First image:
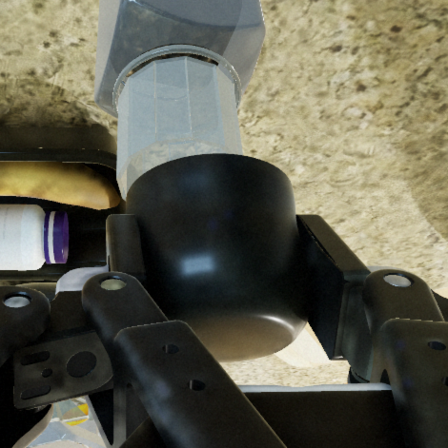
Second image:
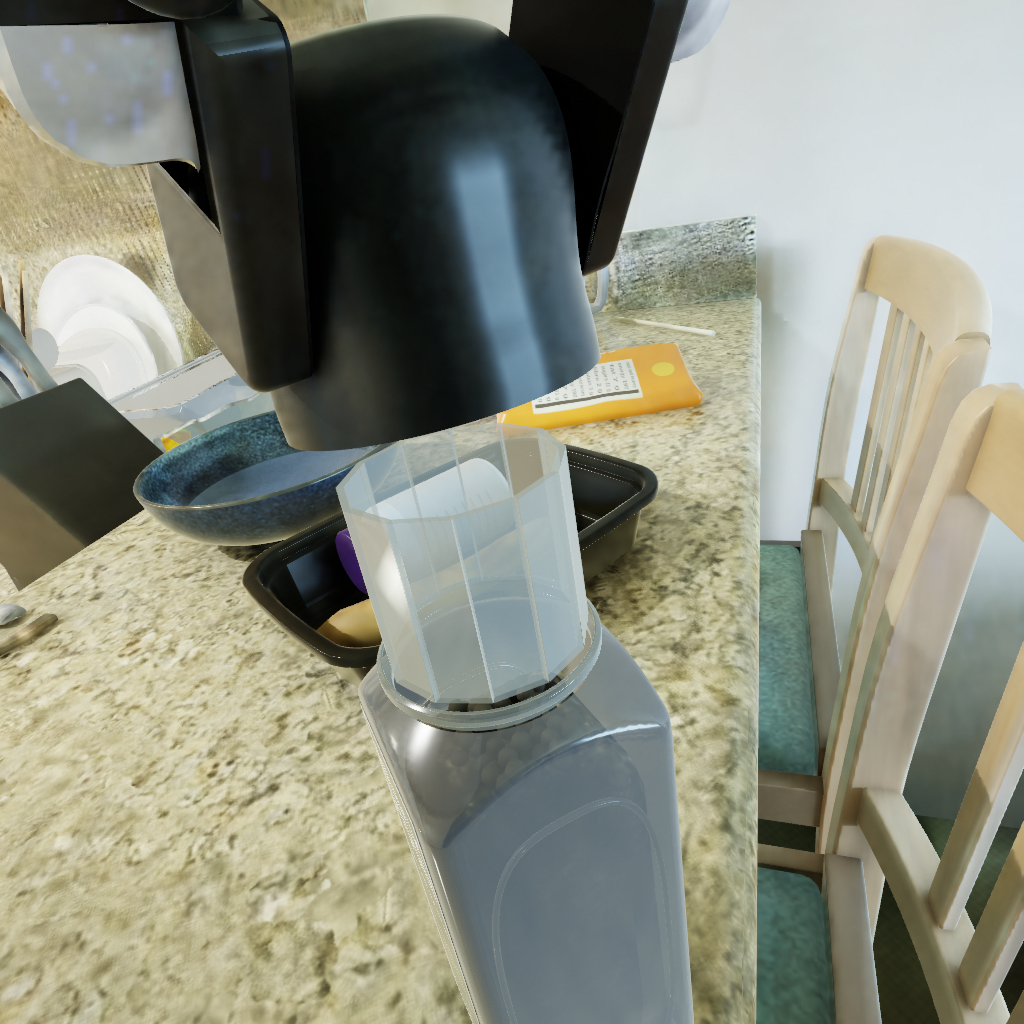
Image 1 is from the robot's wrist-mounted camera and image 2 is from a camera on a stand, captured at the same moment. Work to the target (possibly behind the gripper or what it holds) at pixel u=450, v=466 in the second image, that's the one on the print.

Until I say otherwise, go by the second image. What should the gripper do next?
Swing the held object's rear end 4 degrees right and 6 degrees to the near side, pivoting on its leading end. Move the held object 0.2 cm left and 1.4 cm to the far side. Then push it straight on.
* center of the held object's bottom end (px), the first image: [208, 200]
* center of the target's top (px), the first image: [181, 182]
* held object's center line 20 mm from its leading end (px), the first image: [212, 265]
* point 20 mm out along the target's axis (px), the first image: [184, 233]
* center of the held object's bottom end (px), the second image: [443, 391]
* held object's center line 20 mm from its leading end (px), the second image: [402, 249]
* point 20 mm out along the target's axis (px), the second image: [425, 354]
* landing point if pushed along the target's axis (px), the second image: [466, 498]
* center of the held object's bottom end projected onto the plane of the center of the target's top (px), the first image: [203, 154]
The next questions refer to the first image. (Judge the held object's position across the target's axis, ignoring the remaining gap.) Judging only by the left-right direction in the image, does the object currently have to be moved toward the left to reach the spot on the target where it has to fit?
Yes
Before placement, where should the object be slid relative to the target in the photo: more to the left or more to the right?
It should be slid more to the left.
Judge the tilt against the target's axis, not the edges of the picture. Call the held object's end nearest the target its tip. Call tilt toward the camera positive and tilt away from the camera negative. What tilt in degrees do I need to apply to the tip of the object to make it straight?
-7°
